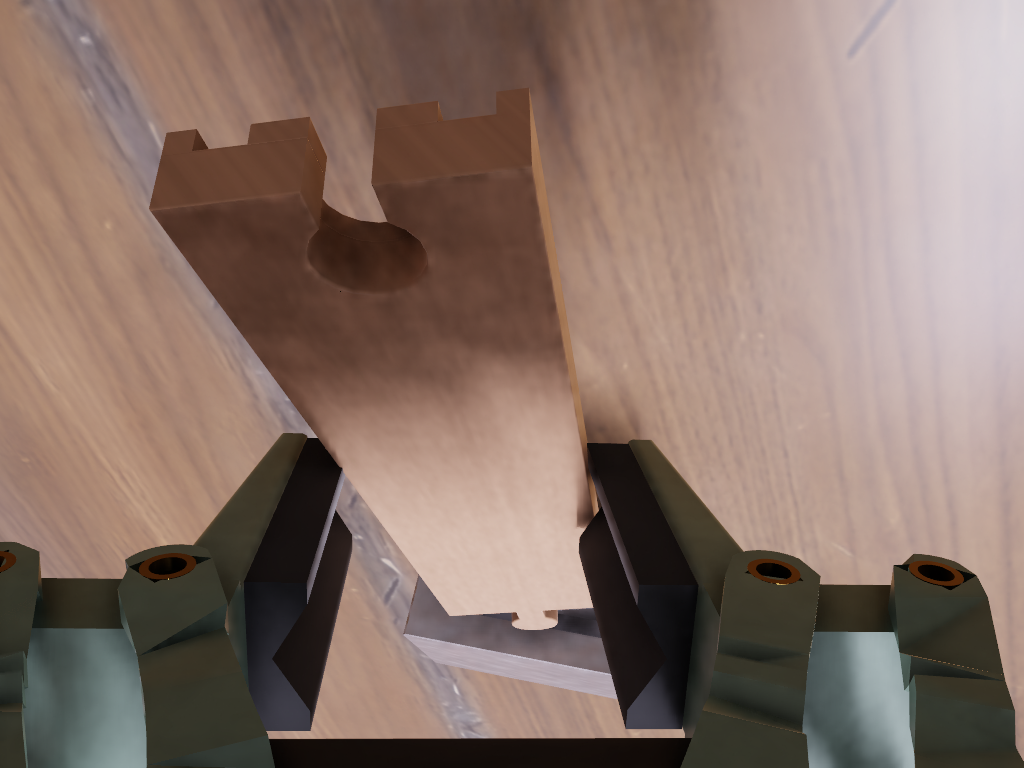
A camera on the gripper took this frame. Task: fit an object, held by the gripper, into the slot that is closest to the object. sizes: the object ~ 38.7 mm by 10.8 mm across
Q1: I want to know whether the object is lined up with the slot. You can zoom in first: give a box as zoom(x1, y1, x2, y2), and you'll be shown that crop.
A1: zoom(310, 330, 720, 740)
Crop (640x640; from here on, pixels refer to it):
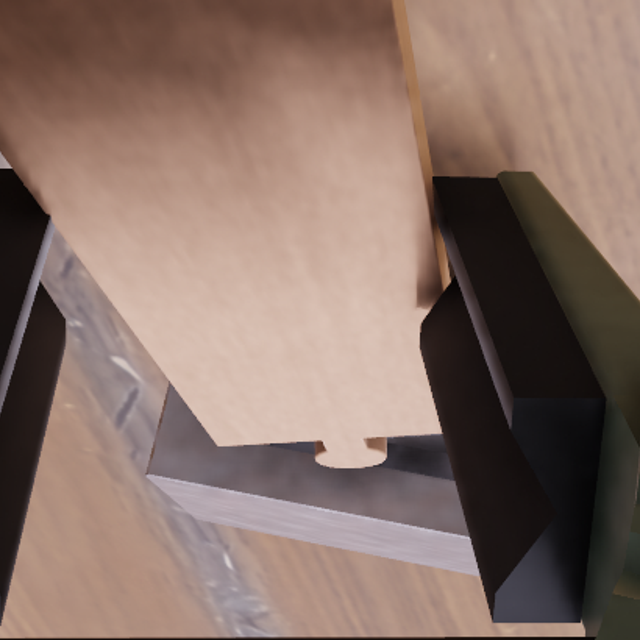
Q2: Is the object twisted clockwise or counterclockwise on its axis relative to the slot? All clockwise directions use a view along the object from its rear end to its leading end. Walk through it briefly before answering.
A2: Across its leading end, its midline runs from [330, 437] to [377, 434]
Matched to the slot, that would run from [331, 431] to [377, 440]
So it's rolled about 13° counterclockwise
=> counterclockwise
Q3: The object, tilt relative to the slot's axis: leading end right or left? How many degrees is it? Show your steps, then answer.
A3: Leading end at [354, 435]
50 mm back along its center line: [309, 332]
If it were straight, that would be at [315, 352]
The difference has a component of 6.0 px left
At about 7.41 px/mm, that's 6.0 / 7.41 = 0.8 mm
Its rear end leans asin(0.8 / 50) = 1° that way, so its leading end points right
=> right, 1°
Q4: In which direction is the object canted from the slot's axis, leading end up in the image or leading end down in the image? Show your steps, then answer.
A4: Leading end at [354, 435]
50 mm back along its center line: [309, 332]
If it were straight, that would be at [315, 352]
The difference has a component of 20.7 px up in the image
At about 7.29 px/mm, that's 20.7 / 7.29 = 2.8 mm
Its rear end leans asin(2.8 / 50) = 3° that way, so its leading end points down in the image
=> down
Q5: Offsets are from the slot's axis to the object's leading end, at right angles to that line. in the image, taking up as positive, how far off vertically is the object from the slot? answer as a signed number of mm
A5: -3.4 mm
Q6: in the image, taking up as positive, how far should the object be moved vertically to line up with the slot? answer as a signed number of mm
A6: +3.4 mm
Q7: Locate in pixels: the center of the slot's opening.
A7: [350, 425]
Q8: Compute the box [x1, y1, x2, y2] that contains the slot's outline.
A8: [230, 371, 471, 482]
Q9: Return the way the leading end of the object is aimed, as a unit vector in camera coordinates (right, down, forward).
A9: [0.14, 0.49, 0.86]
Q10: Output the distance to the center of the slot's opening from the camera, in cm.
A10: 25.0 cm
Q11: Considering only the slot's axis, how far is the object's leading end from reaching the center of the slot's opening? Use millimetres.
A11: Hard to tell from nearly end-on: probably 0 to 26 mm. A look from the side would help.
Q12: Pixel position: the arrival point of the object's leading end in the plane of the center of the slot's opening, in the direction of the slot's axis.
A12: [358, 445]
